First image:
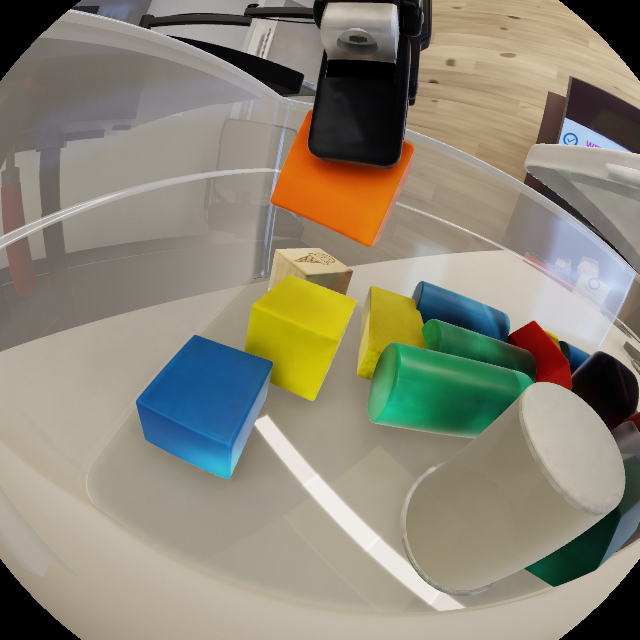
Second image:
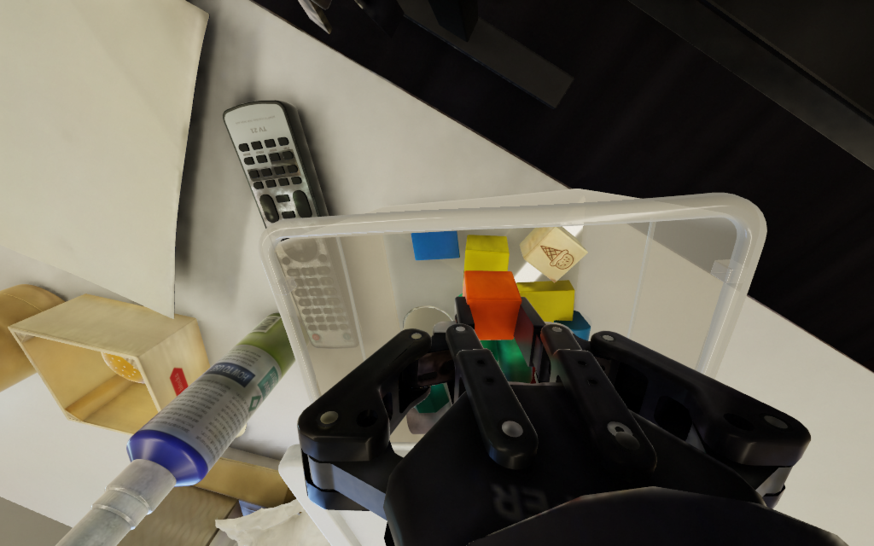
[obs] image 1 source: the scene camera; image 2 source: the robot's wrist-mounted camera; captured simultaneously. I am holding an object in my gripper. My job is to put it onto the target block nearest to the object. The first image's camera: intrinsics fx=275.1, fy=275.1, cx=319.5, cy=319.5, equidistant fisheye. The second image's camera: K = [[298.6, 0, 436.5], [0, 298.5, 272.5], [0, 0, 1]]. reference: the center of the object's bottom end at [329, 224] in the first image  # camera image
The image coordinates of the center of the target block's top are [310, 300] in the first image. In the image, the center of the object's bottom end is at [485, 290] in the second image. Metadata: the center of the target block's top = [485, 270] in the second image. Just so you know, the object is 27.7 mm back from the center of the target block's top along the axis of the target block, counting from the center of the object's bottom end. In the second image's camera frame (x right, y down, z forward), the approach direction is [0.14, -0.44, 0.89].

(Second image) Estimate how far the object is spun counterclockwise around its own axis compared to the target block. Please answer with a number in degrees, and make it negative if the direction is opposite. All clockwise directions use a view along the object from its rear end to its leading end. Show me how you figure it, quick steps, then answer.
Across its leading end, its midline runs from [462, 290] to [508, 290]
Matched to the target block, that would run from [462, 290] to [508, 289]
So it's rolled about 1° clockwise
Answer: -1

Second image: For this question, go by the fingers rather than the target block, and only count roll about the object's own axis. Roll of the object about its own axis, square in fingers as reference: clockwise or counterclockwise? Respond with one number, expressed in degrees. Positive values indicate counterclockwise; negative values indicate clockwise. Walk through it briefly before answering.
Across its leading end, its midline runs from [462, 290] to [508, 290]
Square in the fingers, that would run from [462, 290] to [508, 290]
So it's rolled about 0°
Answer: 0

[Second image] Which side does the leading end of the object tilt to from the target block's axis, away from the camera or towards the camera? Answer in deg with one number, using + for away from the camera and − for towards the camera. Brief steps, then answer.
If it were straight, the object would be seen about 29° from end-on
It's seen about 38° from end-on
Its rear end leans 38 - 29 = 9° away from the camera, so its leading end points towards the camera
Answer: -9

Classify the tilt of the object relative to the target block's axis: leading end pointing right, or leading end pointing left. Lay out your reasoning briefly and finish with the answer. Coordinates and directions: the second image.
Leading end at [485, 290]
20 mm back along its center line: [491, 311]
If it were straight, that would be at [485, 307]
The difference has a component of 5.4 px right
At about 1.79 px/mm, that's 5.4 / 1.79 = 3.0 mm
Its rear end leans asin(3.0 / 20) = 9° that way, so its leading end points left
Answer: Left
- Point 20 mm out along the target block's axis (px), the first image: [323, 247]
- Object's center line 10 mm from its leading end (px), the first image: [343, 195]
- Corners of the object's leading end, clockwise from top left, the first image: [267, 202], [302, 208], [377, 243], [370, 248]
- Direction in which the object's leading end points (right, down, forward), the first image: [-0.40, 0.83, 0.40]
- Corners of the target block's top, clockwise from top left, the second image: [464, 249], [510, 252], [505, 291], [462, 287]
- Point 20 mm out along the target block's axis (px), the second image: [485, 284]
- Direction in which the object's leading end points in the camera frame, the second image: [-0.02, -0.56, 0.83]
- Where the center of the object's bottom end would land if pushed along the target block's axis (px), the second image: [485, 270]
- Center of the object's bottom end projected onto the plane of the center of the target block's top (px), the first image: [309, 300]
